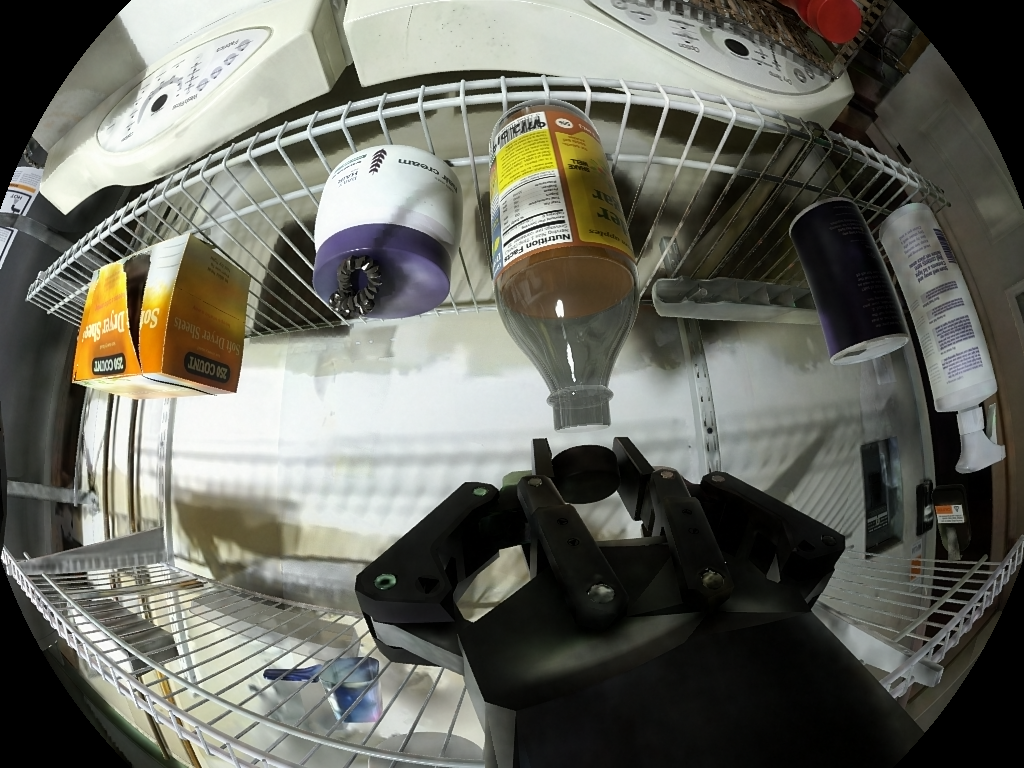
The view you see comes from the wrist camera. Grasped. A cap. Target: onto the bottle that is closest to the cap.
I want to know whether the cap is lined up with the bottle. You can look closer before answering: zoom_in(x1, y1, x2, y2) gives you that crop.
zoom_in(540, 380, 660, 500)
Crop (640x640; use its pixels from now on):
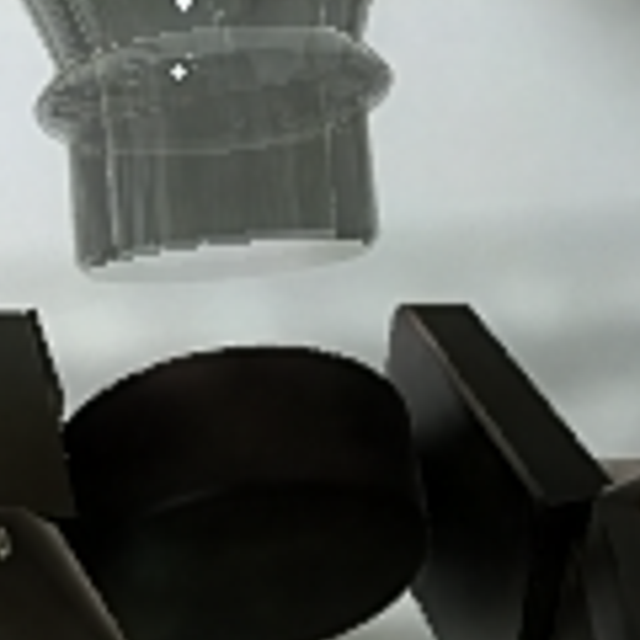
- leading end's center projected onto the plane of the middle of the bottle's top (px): (217, 276)
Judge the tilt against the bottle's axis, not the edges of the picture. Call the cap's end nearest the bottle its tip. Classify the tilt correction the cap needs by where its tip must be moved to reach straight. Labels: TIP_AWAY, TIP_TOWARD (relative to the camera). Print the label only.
TIP_TOWARD
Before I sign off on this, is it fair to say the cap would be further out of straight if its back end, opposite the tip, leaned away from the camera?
No
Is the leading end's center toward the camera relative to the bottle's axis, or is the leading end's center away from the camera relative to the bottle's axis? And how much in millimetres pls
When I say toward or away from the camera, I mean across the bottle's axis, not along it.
Unclear from this view: somewhere between 1.0 mm away and 16.0 mm away. I'd look again from closer, or from another side.
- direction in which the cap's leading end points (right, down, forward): [-0.01, -0.70, 0.71]
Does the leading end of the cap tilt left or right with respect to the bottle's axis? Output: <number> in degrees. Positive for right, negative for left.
-4
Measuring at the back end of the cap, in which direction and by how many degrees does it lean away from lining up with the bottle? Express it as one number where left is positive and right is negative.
-4°
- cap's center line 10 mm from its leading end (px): (244, 554)
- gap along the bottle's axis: 14.5 mm
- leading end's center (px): (229, 449)
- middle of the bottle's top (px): (227, 265)
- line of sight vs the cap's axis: 58 degrees
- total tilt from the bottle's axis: 31 degrees
